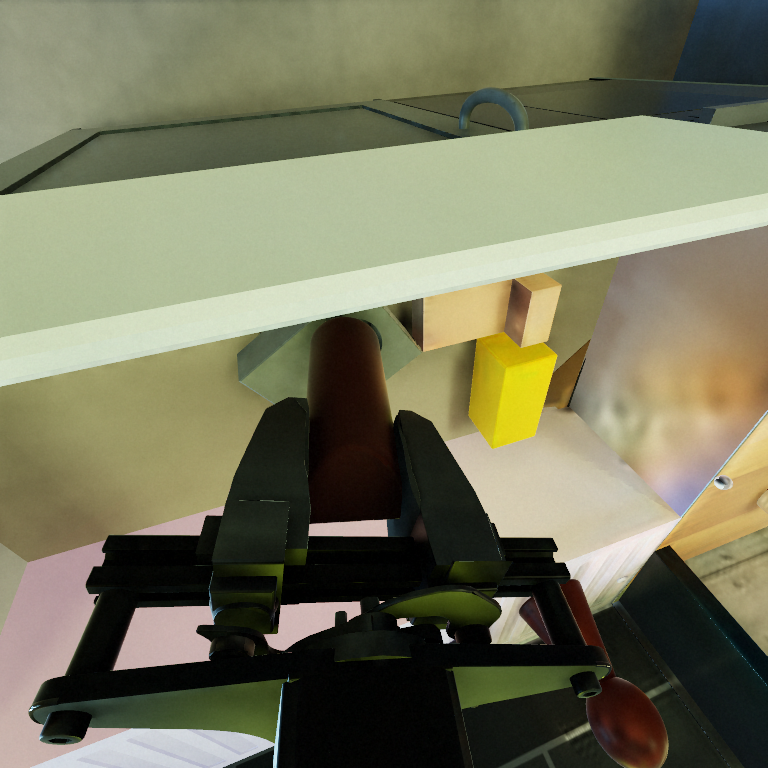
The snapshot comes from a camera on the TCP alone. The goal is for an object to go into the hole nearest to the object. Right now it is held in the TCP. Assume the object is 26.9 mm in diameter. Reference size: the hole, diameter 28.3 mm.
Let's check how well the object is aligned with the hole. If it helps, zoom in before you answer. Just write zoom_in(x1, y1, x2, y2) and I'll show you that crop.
zoom_in(240, 240, 550, 550)
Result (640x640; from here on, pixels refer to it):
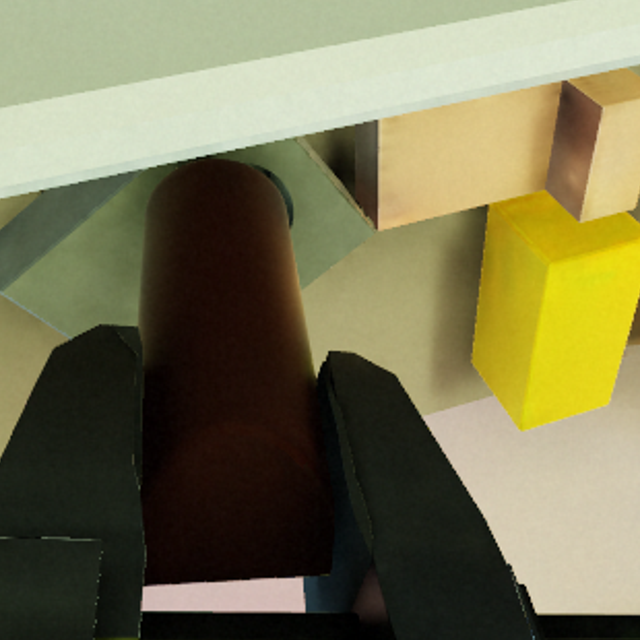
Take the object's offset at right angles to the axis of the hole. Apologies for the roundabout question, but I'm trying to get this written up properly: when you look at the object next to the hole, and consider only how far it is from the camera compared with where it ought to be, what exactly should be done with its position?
Move it farther from the camera
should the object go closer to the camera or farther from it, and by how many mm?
farther from the camera, 6.6 mm
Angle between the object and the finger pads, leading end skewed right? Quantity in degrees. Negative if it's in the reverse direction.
-0.1
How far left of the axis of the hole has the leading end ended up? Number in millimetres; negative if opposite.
1.4
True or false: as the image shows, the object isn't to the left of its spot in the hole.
False
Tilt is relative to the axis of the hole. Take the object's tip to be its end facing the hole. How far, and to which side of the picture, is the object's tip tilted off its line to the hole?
11.4° to the right
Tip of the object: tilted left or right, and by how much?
Right by 11.4°
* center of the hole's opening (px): [226, 224]
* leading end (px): [216, 219]
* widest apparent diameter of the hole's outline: 141 px
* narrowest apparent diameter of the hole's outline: 114 px
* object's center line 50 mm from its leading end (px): [226, 415]
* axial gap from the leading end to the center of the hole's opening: 6.0 mm
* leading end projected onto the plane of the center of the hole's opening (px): [209, 202]
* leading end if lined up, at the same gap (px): [234, 241]
